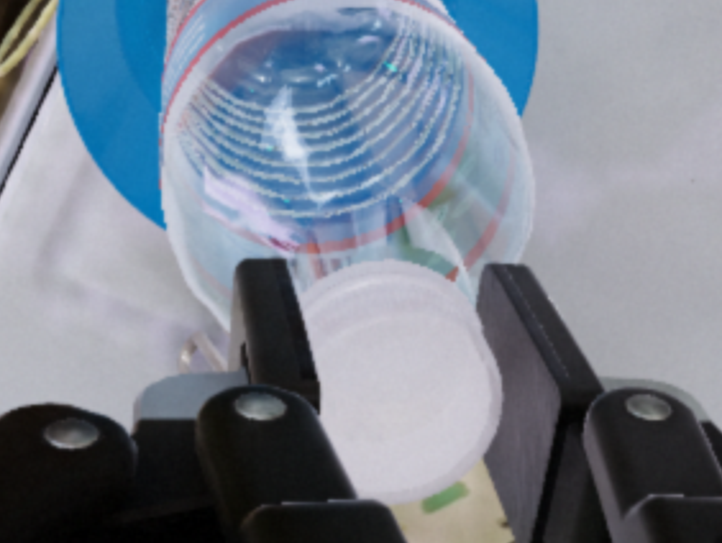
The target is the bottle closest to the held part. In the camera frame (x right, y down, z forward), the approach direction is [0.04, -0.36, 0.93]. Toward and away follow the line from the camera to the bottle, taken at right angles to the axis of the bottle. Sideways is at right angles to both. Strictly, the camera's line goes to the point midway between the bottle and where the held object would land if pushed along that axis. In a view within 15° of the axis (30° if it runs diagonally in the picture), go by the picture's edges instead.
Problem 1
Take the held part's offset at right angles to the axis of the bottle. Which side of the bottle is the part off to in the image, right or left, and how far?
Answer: Left, 3 mm
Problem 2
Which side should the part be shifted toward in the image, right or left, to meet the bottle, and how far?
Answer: Right, 3 mm
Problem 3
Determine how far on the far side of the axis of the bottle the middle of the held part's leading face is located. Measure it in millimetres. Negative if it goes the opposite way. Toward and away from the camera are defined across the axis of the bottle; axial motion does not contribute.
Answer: 0
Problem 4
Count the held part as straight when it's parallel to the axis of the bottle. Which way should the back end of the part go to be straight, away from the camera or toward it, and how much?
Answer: Away from the camera, 4 degrees.
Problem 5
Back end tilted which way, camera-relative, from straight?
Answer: Toward the camera.
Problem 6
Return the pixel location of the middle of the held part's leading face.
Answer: [378, 361]
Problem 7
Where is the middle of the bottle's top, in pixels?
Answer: [392, 327]
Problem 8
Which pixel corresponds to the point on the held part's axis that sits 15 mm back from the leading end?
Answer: [397, 414]
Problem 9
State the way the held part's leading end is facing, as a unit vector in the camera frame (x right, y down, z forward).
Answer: [0.04, -0.30, 0.95]
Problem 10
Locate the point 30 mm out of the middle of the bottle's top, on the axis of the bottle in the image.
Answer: [432, 448]
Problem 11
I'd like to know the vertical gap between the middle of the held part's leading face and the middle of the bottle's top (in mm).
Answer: 7 mm
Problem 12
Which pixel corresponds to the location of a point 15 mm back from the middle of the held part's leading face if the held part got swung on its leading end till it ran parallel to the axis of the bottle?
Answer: [396, 422]
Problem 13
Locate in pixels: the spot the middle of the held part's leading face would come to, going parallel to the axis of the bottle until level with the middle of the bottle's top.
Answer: [370, 336]
